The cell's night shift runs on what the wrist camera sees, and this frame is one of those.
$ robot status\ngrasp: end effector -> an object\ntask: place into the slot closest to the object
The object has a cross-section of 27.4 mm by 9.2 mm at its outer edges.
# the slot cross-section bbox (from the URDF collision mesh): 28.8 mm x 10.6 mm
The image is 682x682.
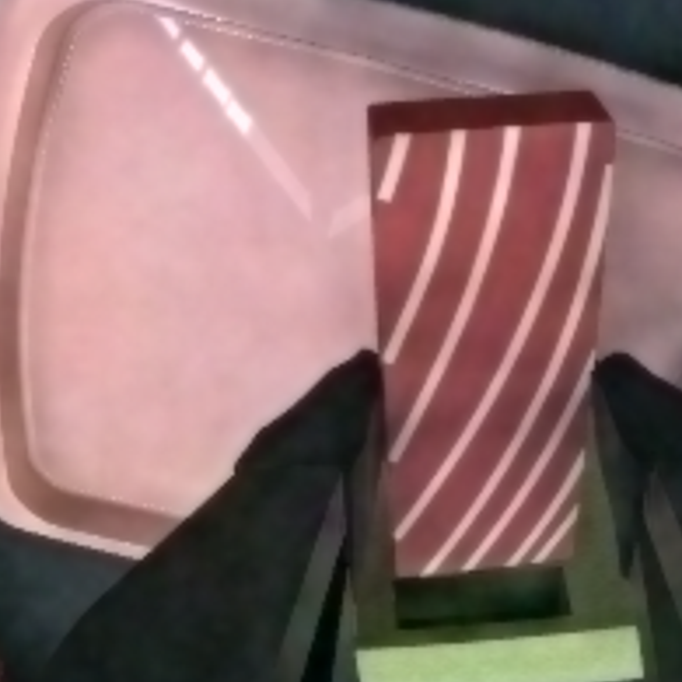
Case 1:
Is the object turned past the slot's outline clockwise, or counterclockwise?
counterclockwise

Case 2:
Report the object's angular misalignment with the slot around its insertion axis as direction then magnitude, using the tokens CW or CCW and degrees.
CCW 5

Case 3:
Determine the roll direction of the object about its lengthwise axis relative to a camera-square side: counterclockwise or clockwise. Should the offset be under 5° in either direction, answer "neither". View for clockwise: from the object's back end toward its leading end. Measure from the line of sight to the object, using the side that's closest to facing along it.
counterclockwise

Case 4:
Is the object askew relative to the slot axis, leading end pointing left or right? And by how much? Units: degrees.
left, 1°

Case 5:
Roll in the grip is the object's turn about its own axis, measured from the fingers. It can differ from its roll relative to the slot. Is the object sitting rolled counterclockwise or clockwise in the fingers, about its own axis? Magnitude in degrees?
counterclockwise, 10°
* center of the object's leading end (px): (480, 548)
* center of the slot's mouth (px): (481, 598)
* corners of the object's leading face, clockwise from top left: (390, 536), (558, 516), (572, 558), (397, 581)
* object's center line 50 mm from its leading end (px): (486, 279)
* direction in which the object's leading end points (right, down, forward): [-0.02, 0.83, 0.56]
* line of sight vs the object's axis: 41°
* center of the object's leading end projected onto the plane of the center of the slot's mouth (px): (481, 594)
